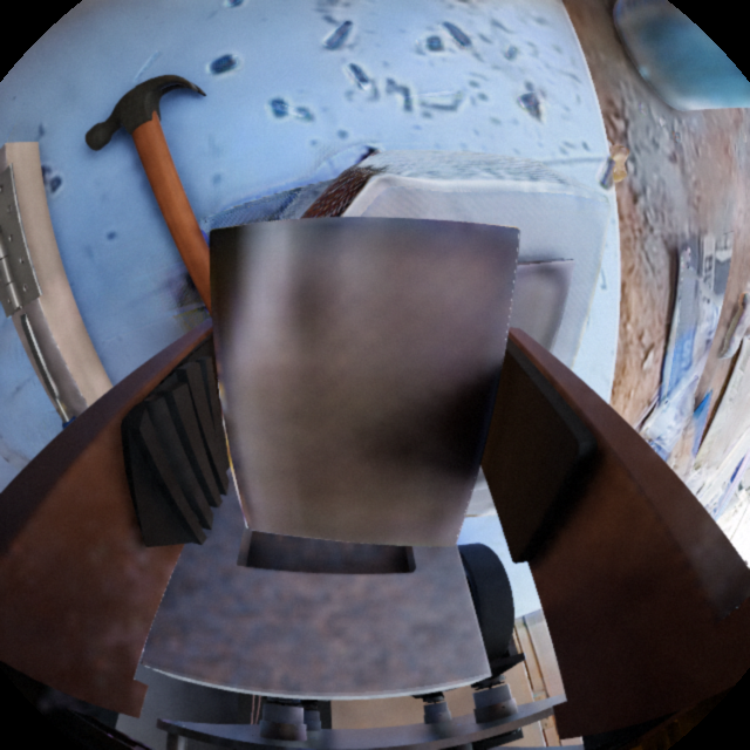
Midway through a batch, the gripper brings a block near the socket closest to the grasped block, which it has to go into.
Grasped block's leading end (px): (354,510)
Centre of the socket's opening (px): (325,532)
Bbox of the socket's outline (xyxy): [235, 492, 416, 571]
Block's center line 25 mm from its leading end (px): (356,426)
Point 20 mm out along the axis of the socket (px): (322,494)
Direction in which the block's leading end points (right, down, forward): [-0.05, 0.94, 0.33]
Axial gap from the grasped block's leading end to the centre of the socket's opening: 22.9 mm
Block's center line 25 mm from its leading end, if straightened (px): (357,439)
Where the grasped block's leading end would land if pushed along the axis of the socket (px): (352,552)
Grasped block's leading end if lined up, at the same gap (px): (322,488)
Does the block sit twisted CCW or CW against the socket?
It sits twisted 5° CW.
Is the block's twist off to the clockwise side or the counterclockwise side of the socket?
clockwise
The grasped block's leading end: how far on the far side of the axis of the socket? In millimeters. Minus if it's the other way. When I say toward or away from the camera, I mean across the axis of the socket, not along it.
-7.7
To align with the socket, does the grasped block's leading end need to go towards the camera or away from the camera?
Away
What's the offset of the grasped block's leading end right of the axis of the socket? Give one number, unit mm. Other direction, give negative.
8.3
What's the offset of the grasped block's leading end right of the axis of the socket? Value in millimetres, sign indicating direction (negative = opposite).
8.3
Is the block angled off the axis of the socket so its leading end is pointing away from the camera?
No
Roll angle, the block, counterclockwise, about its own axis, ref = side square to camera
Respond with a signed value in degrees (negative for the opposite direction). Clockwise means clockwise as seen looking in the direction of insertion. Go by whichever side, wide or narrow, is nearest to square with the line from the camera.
-2
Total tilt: 11°
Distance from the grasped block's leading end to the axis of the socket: 11.3 mm
